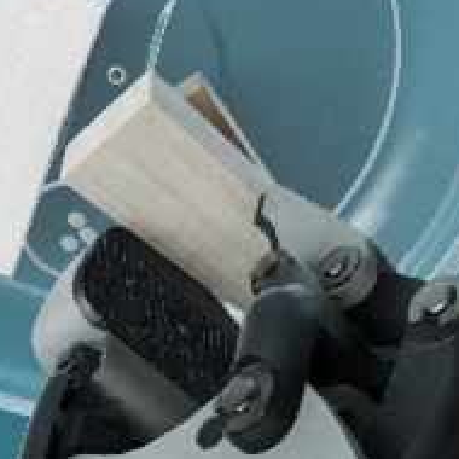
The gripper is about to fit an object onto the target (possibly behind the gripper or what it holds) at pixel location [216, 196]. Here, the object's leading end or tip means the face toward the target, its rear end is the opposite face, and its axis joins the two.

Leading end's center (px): (229, 211)
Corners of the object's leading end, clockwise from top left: (66, 145), (150, 67), (359, 265), (283, 312)
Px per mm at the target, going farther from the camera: 3.1
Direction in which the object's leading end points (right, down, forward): [-0.04, -0.62, 0.78]
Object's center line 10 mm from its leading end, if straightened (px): (232, 231)
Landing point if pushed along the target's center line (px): (226, 196)
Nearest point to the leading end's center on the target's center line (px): (218, 211)

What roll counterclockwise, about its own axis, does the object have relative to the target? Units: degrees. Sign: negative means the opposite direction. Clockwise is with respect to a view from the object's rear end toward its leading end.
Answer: +10

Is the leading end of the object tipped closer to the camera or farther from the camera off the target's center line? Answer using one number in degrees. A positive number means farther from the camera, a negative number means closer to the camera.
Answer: -9

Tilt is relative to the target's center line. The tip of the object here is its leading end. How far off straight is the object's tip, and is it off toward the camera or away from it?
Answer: 9°, toward the camera

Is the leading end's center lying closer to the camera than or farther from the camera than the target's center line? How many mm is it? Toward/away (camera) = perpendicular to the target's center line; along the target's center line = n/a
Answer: Farther, 0.7 mm

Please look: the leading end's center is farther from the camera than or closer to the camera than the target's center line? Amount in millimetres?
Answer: Farther, 0.7 mm
